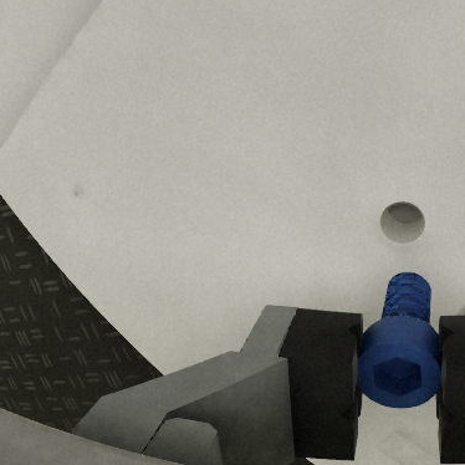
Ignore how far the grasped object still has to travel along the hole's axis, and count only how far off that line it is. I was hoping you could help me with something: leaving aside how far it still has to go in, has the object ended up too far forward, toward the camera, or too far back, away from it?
back
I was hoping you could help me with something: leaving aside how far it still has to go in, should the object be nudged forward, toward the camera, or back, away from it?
forward
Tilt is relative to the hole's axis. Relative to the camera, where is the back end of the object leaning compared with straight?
Away from the camera
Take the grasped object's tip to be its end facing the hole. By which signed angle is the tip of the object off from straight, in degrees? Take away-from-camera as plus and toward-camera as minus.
-3.3°
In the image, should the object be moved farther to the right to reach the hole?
No
